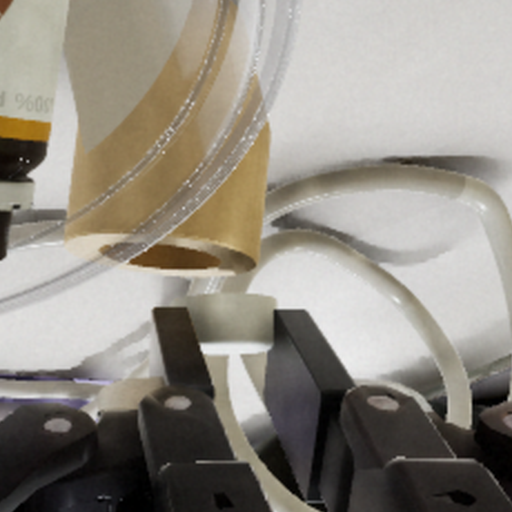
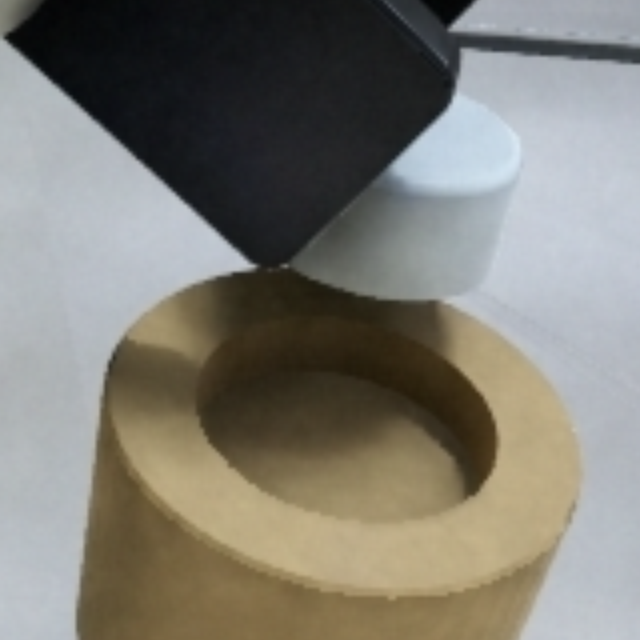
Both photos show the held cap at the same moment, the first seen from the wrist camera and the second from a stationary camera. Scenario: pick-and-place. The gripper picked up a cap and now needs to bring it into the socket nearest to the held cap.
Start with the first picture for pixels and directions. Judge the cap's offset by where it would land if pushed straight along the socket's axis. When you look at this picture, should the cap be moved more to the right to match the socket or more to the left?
left
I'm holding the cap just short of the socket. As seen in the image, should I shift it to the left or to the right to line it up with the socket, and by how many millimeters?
To the left, 14 mm
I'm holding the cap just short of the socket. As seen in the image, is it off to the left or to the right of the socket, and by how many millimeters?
To the right, 14 mm
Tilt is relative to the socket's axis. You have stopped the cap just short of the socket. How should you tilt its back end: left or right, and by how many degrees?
Left, 7°
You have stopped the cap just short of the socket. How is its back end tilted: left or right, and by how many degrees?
Right, 7°
